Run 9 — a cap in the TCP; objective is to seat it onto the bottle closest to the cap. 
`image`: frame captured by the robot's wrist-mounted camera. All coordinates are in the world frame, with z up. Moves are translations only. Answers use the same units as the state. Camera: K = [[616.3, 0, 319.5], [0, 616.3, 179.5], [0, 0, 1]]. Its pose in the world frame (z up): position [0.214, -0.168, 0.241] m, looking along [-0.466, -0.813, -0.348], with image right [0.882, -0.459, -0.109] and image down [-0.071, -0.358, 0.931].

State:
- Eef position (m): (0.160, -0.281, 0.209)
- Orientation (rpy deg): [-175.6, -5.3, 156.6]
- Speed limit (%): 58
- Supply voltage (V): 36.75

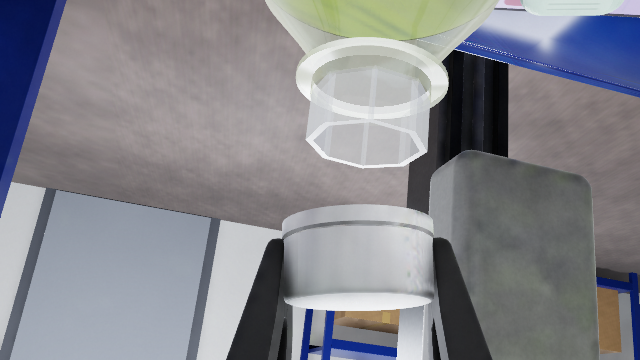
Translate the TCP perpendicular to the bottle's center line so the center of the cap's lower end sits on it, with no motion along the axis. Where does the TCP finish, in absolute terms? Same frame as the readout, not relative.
(0.164, -0.274, 0.209)

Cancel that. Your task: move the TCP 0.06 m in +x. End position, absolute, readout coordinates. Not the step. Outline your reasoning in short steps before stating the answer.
Now at (0.160, -0.281, 0.209)
Move by (0.060, 0.000, 0.000)
x: 0.160 + 0.060 = 0.220
y: -0.281 + 0.000 = -0.281
z: 0.209 + 0.000 = 0.209
Final answer: (0.220, -0.281, 0.209)

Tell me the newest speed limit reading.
58%
